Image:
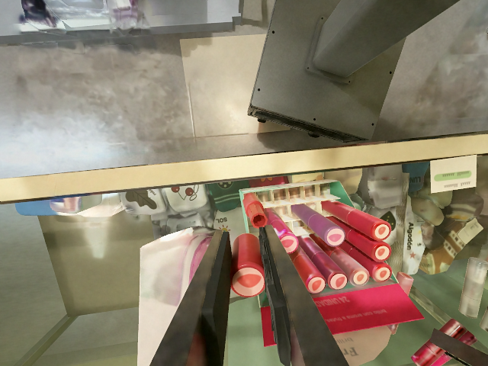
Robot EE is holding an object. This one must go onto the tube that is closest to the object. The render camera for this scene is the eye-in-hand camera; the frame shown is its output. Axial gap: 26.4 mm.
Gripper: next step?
Tilt the object's tail end 4° right, pivoting on its leading end. Move the object 12.9 mm right and 2.0 mm towards the camera. Then guide it straight on.
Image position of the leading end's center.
(246, 245)
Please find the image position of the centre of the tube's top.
(259, 220)
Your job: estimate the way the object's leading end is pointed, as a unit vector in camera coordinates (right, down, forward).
[0.00, -0.16, 0.99]
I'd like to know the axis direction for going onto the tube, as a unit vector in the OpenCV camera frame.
[-0.07, -0.15, 0.99]
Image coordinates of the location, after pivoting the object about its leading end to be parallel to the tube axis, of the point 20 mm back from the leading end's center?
(250, 266)
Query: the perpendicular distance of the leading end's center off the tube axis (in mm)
13.1
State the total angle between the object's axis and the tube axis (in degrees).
4
